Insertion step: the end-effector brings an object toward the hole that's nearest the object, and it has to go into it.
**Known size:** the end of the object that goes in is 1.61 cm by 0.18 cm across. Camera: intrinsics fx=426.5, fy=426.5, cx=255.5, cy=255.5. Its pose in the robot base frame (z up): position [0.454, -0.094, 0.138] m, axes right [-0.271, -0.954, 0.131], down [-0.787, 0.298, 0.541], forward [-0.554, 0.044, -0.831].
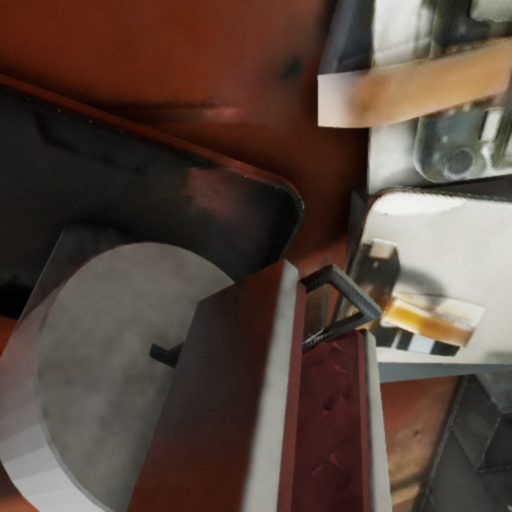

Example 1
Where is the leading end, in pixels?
[190, 371]
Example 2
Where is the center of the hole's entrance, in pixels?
[182, 365]
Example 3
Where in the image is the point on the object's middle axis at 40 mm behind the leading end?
[336, 299]
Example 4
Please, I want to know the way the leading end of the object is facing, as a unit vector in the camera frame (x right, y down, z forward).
[-0.73, 0.46, 0.51]
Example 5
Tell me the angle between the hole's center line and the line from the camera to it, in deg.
37 degrees
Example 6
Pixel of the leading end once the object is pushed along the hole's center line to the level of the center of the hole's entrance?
[185, 373]
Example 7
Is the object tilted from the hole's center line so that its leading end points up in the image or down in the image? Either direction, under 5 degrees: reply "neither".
neither
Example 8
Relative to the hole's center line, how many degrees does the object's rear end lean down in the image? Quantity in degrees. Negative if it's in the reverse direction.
-1
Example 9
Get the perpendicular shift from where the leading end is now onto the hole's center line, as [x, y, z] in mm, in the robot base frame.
[1.3, 0.1, -1.5]
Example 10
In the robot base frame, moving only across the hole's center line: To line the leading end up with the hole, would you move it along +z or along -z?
-z
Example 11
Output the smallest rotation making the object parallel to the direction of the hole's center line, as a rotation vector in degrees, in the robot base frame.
[-6, -2, 4]
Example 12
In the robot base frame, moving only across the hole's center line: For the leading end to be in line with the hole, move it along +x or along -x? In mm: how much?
+x, 1.3 mm
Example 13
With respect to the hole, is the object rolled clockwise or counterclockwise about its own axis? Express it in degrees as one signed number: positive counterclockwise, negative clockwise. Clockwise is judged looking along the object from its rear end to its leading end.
-1
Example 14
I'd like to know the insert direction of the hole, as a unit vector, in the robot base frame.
[-0.49, 0.79, -0.37]
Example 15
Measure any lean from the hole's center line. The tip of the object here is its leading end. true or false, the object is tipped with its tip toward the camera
true
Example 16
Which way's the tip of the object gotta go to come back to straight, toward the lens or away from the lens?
Away
